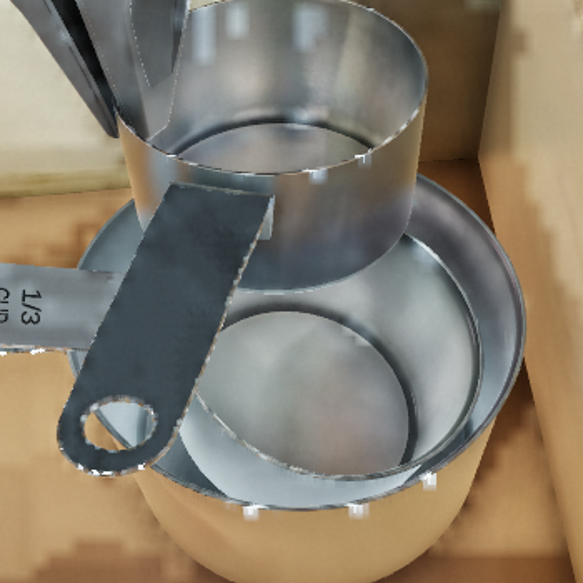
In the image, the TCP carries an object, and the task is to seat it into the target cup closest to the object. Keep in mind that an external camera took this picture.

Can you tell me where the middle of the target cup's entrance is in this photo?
(291, 310)

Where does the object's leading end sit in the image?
(274, 207)

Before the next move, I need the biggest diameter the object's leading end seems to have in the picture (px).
269

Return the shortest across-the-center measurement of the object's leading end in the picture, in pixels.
169

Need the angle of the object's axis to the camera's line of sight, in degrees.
51

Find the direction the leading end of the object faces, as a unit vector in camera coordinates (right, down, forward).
[0.07, 0.67, 0.74]

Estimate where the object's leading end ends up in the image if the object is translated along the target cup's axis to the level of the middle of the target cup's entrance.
(274, 222)

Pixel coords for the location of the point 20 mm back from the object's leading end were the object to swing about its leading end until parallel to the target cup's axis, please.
(273, 135)

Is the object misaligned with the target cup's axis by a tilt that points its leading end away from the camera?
No

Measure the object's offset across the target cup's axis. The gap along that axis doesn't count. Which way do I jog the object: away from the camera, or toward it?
toward

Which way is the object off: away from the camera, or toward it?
away
